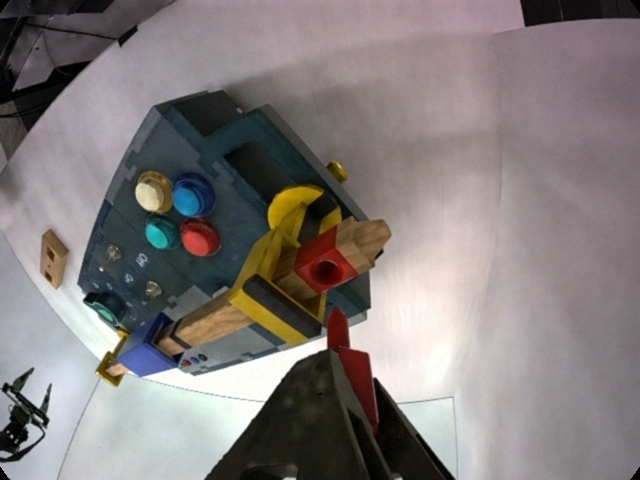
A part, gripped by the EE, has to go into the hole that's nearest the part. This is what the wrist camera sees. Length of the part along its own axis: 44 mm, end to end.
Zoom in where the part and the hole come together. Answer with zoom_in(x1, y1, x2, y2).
zoom_in(270, 200, 450, 380)
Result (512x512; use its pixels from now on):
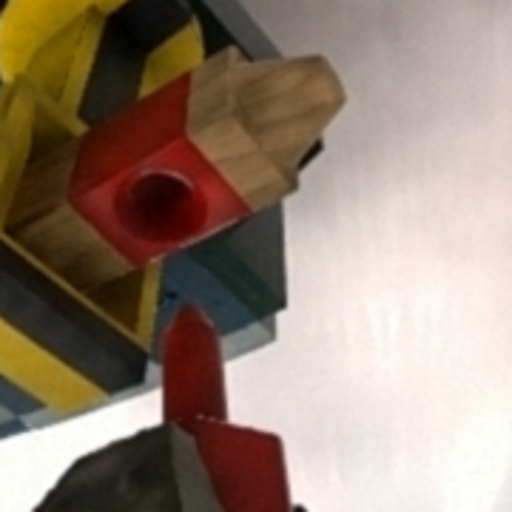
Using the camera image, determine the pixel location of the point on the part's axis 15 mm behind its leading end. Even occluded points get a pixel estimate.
[195, 410]
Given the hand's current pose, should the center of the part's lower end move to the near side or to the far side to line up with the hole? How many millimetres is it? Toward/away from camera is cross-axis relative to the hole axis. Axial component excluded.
3.5 mm to the near side
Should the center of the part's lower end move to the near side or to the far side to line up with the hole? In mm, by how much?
3.5 mm to the near side
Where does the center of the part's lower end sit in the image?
[189, 313]
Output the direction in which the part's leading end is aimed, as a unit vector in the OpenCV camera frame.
[0.01, -0.50, 0.86]
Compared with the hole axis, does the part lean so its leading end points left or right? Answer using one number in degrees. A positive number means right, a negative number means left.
-6
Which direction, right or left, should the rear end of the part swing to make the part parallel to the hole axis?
left
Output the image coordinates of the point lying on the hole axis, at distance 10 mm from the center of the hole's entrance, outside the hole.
[152, 262]
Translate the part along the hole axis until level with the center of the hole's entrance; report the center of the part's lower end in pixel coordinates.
[196, 231]
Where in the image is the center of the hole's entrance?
[160, 208]
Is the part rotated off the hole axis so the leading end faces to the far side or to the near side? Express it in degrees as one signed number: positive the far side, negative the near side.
5
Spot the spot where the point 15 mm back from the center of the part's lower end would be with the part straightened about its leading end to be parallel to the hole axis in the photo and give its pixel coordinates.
[180, 416]
